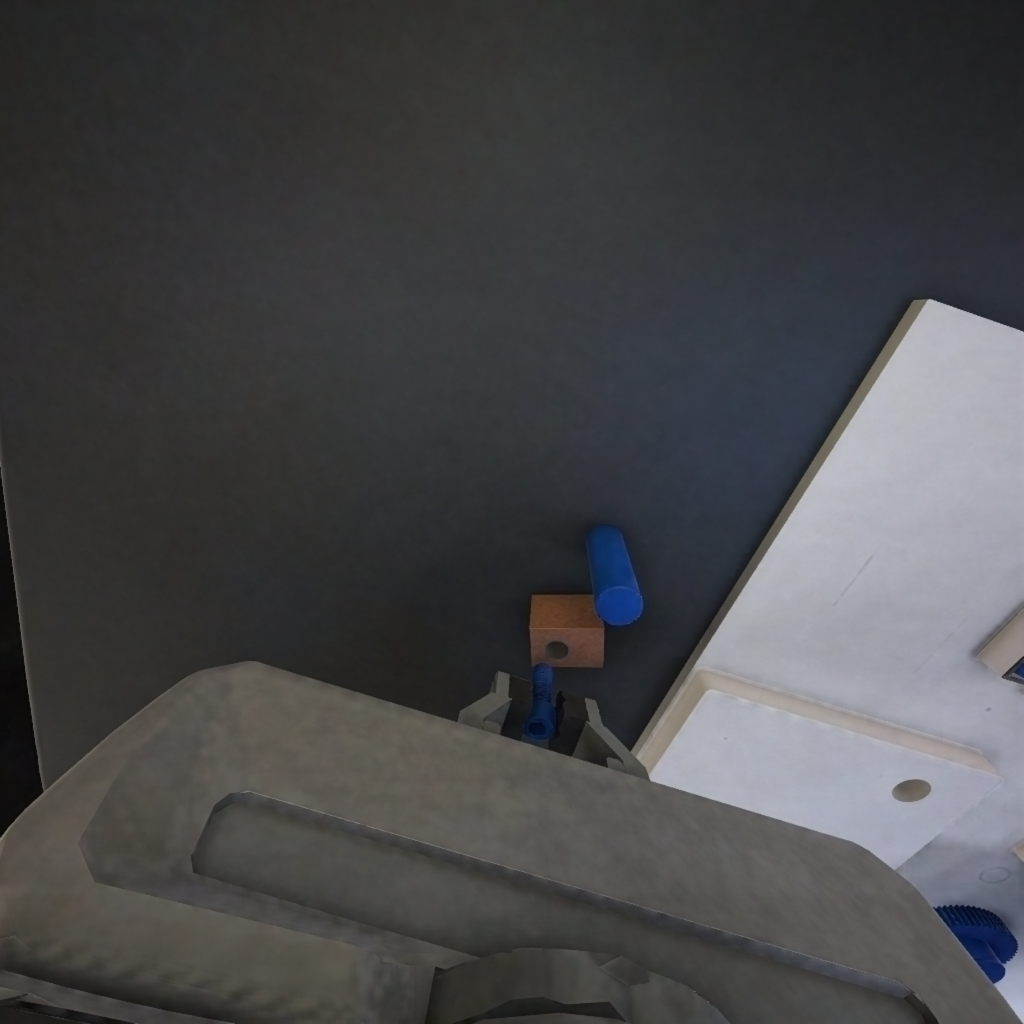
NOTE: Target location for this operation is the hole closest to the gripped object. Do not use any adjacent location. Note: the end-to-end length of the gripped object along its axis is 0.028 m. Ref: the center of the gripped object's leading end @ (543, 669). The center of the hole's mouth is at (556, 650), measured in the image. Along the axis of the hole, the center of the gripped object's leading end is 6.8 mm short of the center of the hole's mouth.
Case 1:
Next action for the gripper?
Tilt the gripped object's rear end 4 degrees toward the viewer, pivoting on its leading end. Move the gripped object 5.8 mm to the right and 5.0 mm toward the viewer. Then guide it straight in.
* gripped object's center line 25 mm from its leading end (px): (539, 721)
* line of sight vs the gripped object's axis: 48 degrees
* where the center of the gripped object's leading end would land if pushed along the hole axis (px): (543, 658)
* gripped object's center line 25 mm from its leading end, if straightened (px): (541, 718)
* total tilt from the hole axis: 4 degrees
